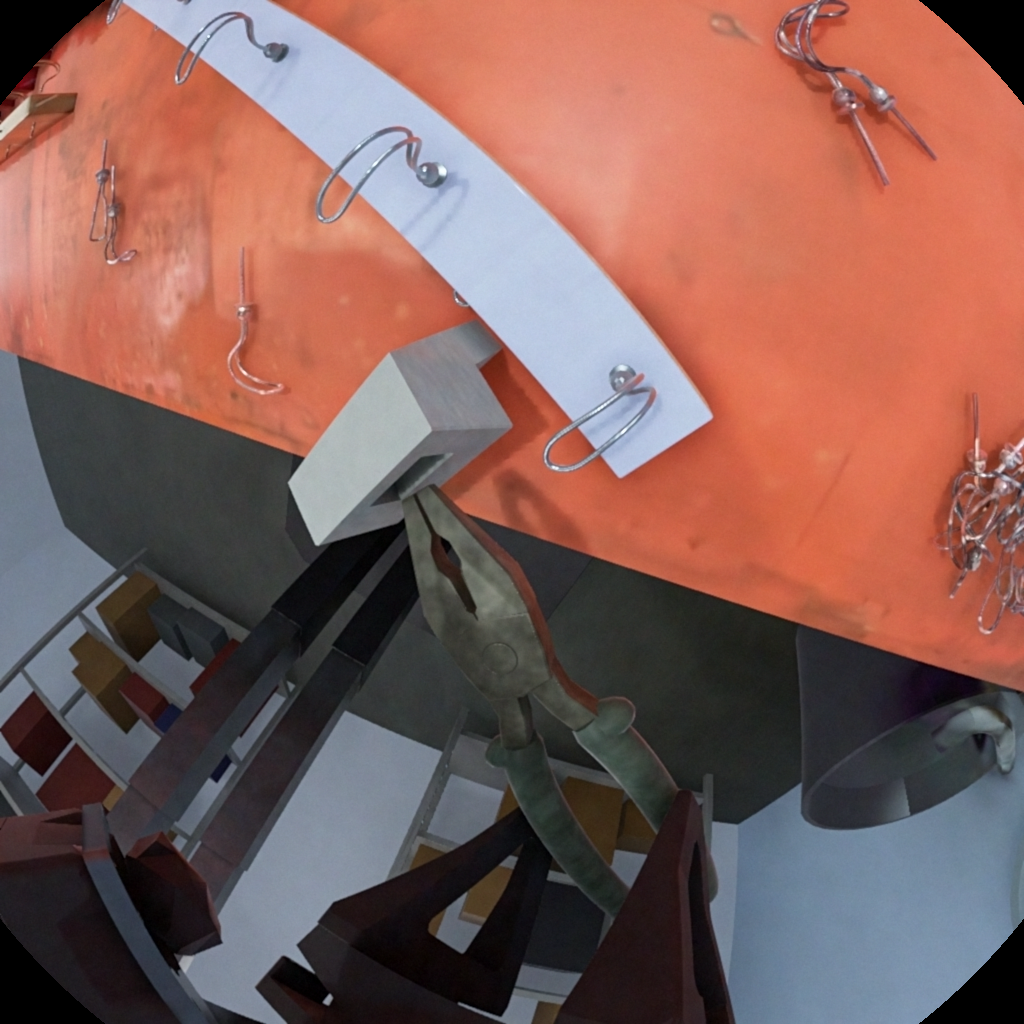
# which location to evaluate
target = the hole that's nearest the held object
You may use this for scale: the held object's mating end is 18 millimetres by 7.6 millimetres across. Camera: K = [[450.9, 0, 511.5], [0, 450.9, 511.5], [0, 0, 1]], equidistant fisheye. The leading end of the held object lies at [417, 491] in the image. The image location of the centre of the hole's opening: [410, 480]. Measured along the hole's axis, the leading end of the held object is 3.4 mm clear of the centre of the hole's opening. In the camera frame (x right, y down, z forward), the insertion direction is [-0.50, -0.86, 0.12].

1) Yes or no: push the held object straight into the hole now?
No. Tilt the held object's rear end 10° nearer to the camera, pivoting on its leading end. Turn it 17° anticlockwise, as seen from its rear end. Then slide it straight in.

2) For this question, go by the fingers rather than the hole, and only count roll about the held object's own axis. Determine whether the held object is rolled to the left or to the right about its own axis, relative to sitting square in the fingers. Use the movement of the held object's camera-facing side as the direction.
Right

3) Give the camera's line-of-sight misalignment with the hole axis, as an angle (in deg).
73

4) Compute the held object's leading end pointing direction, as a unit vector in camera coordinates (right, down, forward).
[-0.47, -0.88, -0.05]

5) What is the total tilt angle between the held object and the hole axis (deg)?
10
